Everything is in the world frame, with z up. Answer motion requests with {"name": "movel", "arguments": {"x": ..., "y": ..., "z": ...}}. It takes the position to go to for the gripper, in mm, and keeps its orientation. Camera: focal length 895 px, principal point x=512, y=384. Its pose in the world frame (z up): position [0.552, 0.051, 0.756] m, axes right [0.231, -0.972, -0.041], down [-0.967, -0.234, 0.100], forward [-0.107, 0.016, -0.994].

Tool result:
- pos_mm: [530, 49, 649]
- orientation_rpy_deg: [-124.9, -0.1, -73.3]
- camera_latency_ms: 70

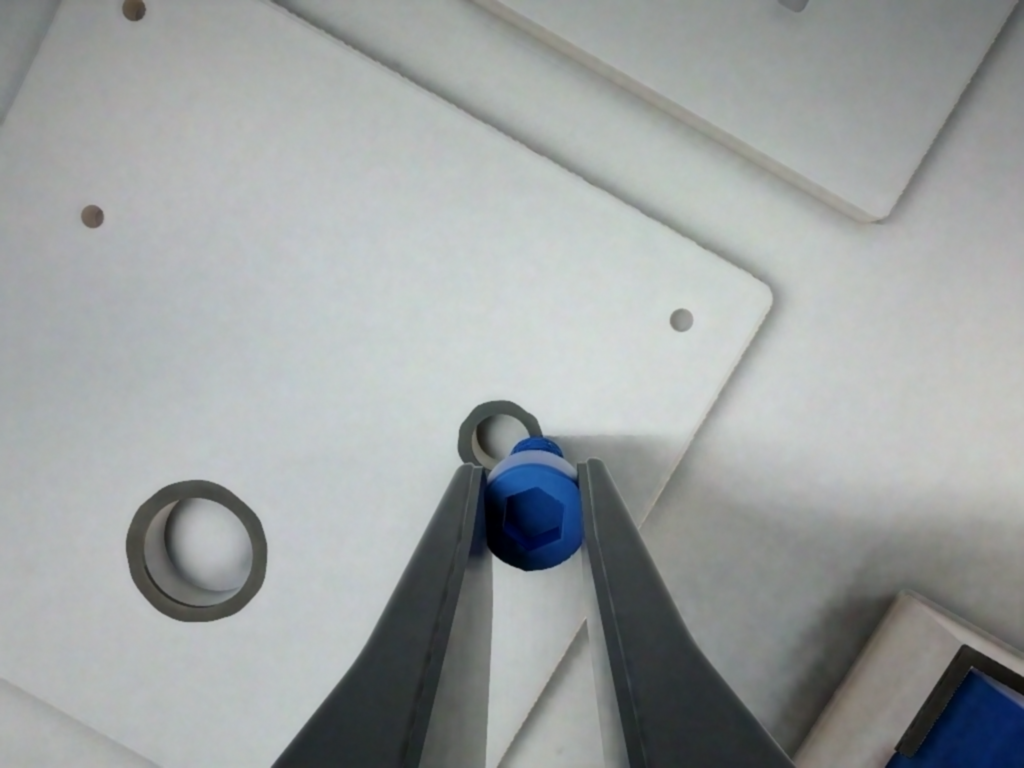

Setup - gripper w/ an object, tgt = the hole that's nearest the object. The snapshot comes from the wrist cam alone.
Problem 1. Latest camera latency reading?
70 ms
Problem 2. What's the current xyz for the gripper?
[530, 49, 649]
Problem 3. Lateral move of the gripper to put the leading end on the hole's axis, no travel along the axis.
{"name": "movel", "arguments": {"x": 531, "y": 55, "z": 649}}
